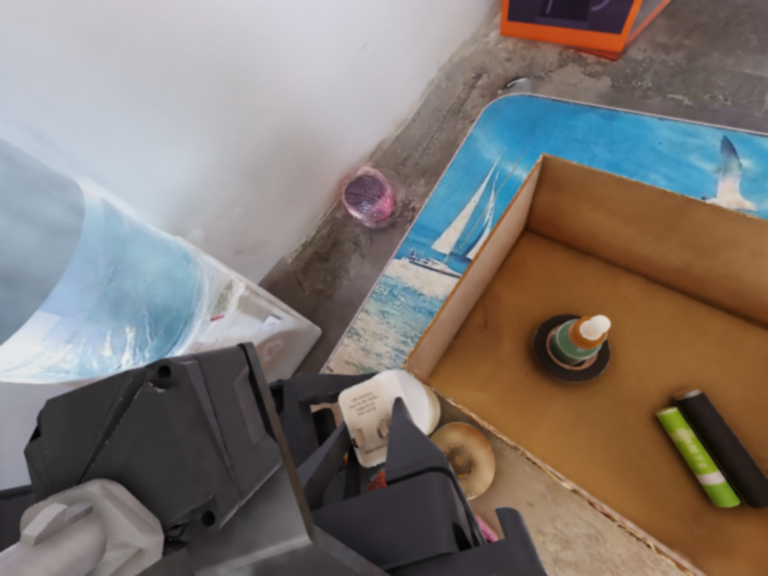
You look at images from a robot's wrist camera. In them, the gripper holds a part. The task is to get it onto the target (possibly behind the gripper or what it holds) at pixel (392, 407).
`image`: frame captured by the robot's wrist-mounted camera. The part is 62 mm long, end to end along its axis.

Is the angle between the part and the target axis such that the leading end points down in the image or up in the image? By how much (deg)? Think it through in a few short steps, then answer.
Leading end at (388, 406)
50 mm back along its center line: (369, 422)
If it were straight, that would be at (366, 403)
The difference has a component of 19.3 px down in the image
At about 2.13 px/mm, that's 19.3 / 2.13 = 9.1 mm
Its tail end leans asin(9.1 / 50) = 10° that way, so its leading end points up in the image
=> Up, 10 degrees
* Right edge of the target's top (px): (429, 406)
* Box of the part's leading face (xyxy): [359, 370, 418, 444]
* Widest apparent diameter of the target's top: 78 px
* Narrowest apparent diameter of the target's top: 71 px
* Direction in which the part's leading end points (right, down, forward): [0.20, 0.19, 0.96]
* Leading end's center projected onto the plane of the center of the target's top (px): (392, 407)
